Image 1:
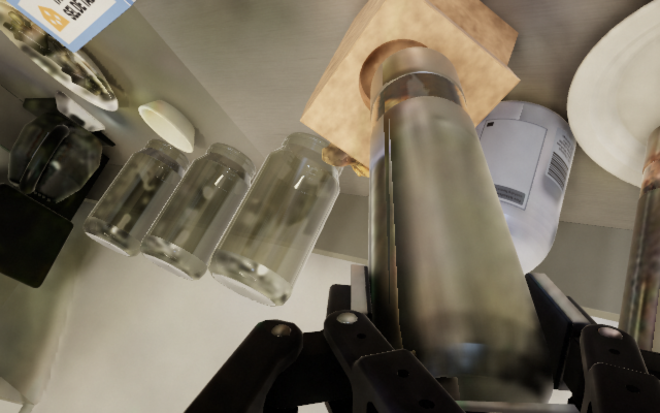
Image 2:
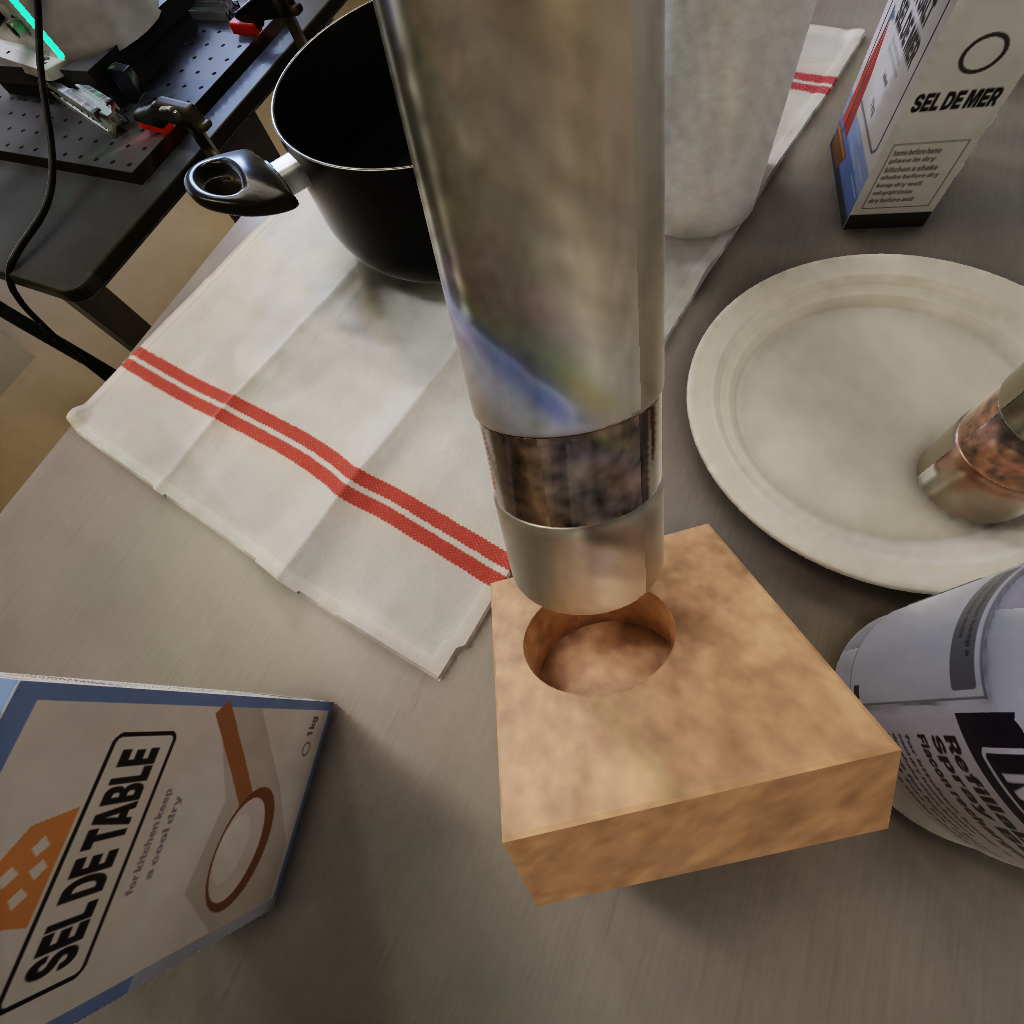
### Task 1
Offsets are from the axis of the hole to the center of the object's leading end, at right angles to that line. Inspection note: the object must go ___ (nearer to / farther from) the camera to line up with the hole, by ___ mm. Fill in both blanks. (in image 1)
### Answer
Farther from, 2.4 mm
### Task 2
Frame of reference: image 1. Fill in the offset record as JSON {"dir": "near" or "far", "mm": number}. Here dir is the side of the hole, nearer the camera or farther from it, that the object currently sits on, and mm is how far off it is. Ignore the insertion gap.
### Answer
{"dir": "near", "mm": 2.4}
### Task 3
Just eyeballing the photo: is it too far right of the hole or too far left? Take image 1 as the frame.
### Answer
It's too far right.
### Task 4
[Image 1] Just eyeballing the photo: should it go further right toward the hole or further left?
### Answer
It should go further left.
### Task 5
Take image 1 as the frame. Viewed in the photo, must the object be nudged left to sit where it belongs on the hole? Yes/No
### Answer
Yes
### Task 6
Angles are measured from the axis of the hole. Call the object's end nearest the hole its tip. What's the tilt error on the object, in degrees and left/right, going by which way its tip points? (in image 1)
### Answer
2° right
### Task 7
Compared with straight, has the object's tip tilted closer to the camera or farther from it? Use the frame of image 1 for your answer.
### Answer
Closer to the camera.
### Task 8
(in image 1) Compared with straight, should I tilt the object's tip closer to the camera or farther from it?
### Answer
Farther from the camera.
